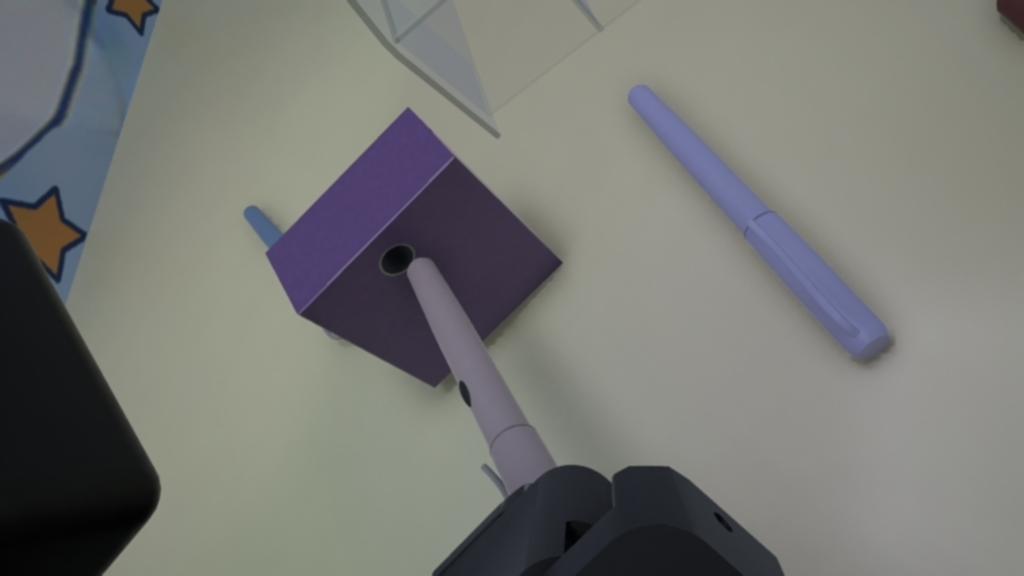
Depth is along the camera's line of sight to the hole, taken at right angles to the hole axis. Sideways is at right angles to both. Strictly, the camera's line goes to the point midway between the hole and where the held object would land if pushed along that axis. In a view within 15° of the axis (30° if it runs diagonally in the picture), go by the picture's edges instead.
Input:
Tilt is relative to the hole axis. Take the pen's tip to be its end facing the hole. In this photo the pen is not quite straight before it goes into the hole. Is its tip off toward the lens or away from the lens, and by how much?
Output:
Away from the lens, 9°

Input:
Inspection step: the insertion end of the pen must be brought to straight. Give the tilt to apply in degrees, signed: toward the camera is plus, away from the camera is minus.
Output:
9°

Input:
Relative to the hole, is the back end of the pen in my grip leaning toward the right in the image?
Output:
No

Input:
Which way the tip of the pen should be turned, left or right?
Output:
It should be turned to the left.

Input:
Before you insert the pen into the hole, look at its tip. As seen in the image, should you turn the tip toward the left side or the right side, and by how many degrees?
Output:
The left side, 5 degrees

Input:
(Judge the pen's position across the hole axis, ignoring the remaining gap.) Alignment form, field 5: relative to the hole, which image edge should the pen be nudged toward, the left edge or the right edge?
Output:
Left edge
